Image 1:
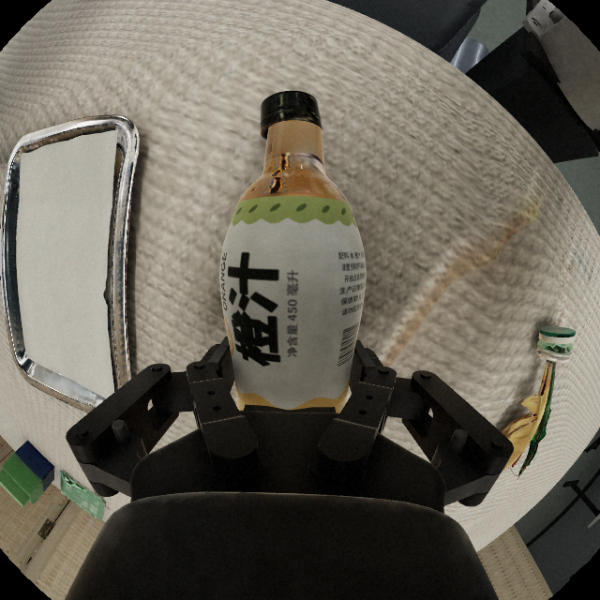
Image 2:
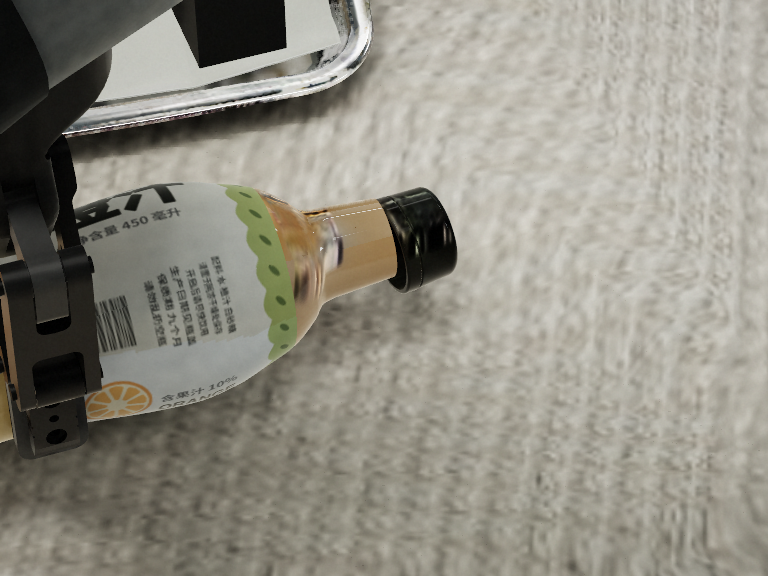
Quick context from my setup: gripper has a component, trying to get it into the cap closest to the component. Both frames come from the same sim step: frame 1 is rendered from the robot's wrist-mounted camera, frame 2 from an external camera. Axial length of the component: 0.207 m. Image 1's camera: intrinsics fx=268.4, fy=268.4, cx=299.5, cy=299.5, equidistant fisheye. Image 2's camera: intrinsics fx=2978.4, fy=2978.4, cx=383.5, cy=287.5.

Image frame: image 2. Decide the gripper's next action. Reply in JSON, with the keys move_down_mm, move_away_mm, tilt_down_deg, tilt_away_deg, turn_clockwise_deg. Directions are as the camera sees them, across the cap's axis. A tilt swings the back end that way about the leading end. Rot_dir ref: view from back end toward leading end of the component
{"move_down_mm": 3.5, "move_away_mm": 6.2, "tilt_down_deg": 4, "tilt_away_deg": -3, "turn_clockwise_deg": 0}
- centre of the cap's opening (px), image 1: (291, 132)
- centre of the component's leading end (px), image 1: (294, 130)
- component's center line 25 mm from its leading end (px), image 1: (294, 178)
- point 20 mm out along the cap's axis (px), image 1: (294, 168)
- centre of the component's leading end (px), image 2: (383, 237)
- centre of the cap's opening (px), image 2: (387, 247)
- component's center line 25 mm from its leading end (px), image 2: (309, 257)
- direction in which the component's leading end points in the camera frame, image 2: [0.94, -0.26, 0.24]
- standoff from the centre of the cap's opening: 2.0 mm
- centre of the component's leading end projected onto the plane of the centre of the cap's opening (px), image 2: (388, 235)
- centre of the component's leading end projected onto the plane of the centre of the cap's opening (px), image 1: (294, 127)
